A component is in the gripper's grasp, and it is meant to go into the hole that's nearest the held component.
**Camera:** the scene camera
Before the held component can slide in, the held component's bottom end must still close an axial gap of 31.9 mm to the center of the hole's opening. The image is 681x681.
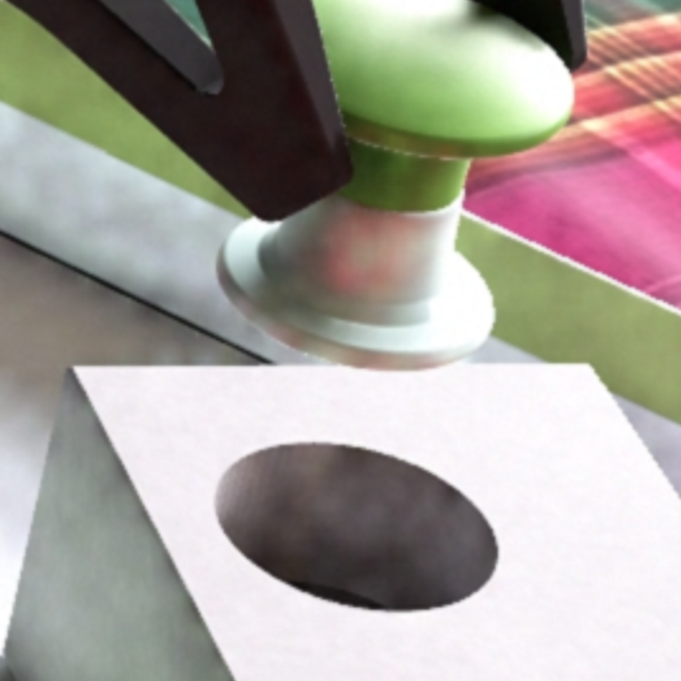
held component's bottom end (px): (353,297)
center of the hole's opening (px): (356,525)
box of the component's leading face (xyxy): [214, 222, 490, 375]
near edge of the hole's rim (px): (337,603)
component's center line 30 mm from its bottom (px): (412,59)
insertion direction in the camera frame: [-0.22, 0.84, 0.50]
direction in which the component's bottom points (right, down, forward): [-0.21, 0.84, 0.50]
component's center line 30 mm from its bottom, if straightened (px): (414,60)
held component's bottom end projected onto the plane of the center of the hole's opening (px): (292,534)
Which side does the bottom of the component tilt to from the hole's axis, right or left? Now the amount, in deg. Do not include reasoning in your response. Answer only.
0°
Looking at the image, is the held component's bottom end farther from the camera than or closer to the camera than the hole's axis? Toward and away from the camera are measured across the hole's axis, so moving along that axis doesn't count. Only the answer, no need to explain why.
closer
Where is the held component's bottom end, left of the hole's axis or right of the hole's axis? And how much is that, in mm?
left, 6.8 mm
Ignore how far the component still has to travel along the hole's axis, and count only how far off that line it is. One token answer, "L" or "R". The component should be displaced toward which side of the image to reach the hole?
R
